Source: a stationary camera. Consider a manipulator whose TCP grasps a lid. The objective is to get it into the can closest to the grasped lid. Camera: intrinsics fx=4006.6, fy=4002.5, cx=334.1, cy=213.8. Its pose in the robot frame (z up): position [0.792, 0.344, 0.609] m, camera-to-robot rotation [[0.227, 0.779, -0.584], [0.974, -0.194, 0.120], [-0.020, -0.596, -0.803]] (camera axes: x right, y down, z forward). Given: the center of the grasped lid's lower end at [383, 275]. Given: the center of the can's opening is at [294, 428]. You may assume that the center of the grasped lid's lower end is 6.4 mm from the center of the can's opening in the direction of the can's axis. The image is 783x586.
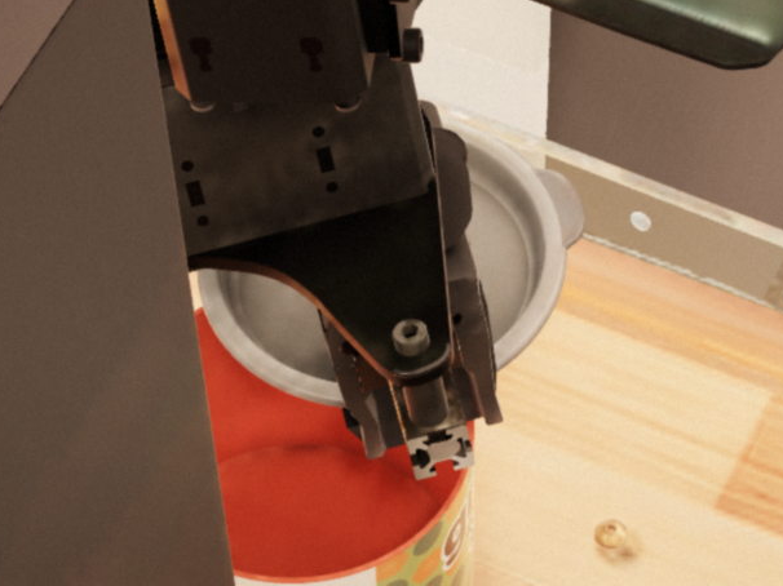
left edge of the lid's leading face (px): [229, 286]
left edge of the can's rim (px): [120, 434]
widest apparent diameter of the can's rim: 346 px
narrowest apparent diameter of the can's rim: 287 px
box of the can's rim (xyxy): [122, 288, 467, 576]
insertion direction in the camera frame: [0.02, 0.60, 0.80]
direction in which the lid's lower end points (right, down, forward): [0.08, 0.62, 0.78]
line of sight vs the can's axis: 34 degrees
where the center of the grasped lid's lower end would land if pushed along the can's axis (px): [383, 296]
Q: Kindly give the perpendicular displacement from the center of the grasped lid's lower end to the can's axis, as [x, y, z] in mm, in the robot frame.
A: [24.1, -22.0, 0.0]
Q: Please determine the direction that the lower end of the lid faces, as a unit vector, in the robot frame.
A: [0.04, 0.05, -1.00]
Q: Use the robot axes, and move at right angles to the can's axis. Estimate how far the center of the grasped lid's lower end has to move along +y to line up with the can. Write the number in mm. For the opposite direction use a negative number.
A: -22.0
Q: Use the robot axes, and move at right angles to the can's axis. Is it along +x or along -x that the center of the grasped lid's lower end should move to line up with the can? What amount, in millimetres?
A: +x, 24.1 mm
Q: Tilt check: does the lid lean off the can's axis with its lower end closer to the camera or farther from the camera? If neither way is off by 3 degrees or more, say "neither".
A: neither
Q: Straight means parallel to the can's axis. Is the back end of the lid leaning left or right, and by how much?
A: Left, 4°
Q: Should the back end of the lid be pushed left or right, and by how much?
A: Right, 4°
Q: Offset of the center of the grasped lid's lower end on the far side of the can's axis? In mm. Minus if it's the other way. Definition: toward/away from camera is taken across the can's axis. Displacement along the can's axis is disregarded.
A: 28.1
